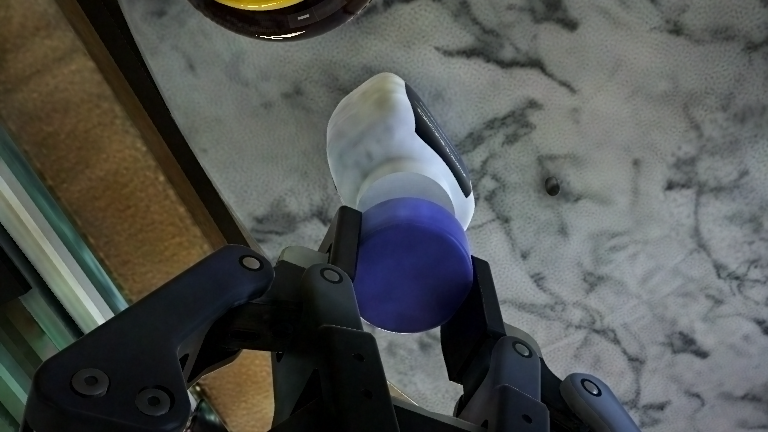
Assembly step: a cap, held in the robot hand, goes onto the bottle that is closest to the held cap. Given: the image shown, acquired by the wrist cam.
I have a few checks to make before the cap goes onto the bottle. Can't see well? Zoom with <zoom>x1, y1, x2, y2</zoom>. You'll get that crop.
<zoom>290, 110, 540, 360</zoom>
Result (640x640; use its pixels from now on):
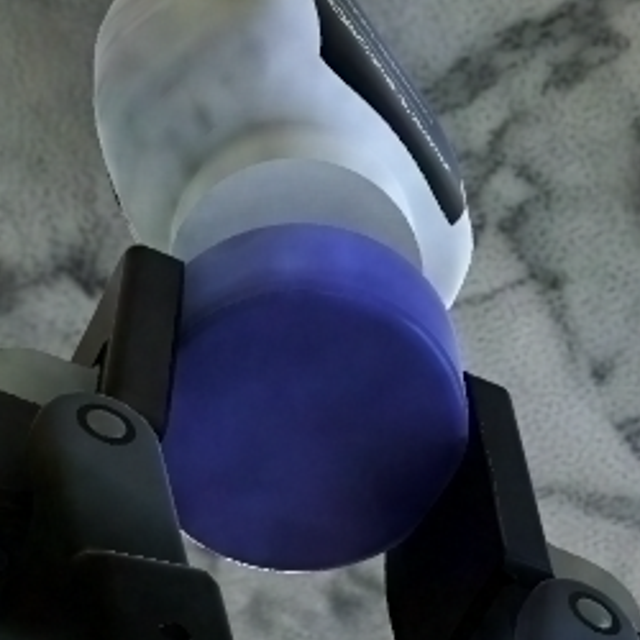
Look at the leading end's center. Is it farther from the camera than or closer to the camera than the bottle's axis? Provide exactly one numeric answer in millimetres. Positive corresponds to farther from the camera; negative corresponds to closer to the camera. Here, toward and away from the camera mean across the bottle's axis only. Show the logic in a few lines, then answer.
Leading end at (297, 370), bottle at (295, 284)
Gap along the axis ≈ 24.2 mm
Pushed straight on, it lands at (292, 296)
Its miss has a component of 12.5 px farther from the camera
Scale that way ≈ 6.86 px/mm
Offset = 12.5 / 6.86 = 1.8 mm
So: +1.8
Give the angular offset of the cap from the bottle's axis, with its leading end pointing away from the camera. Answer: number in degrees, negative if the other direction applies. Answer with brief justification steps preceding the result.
If it were straight, the cap would be seen about 24° from end-on
It's seen about 31° from end-on
Its tail end leans 31 - 24 = 7° farther from the camera, so its leading end points closer to the camera
So: -7
